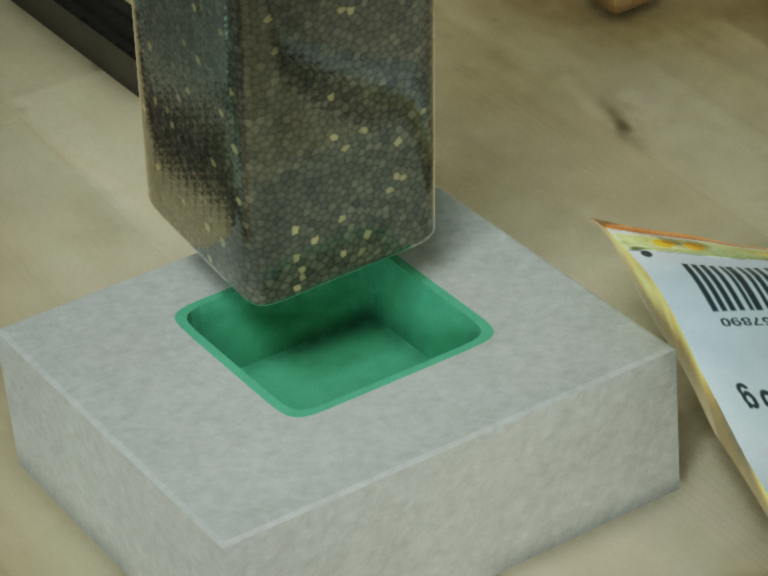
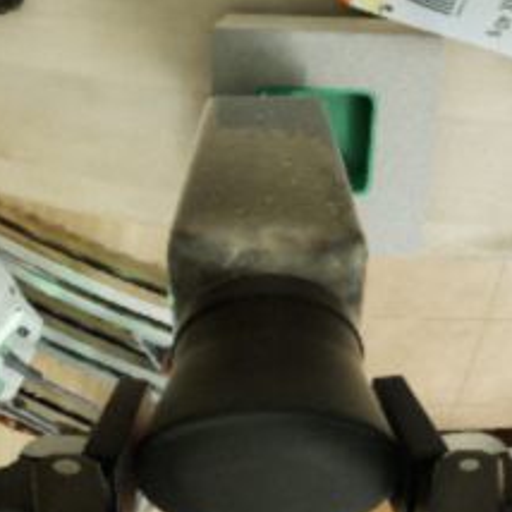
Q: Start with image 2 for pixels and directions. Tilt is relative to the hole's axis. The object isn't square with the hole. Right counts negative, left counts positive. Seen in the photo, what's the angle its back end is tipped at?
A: -8°
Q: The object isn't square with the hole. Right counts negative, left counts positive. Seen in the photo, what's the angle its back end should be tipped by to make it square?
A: 8°
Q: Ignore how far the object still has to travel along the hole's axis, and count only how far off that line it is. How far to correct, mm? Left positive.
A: -21.8 mm
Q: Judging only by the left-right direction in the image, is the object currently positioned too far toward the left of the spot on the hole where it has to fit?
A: Yes
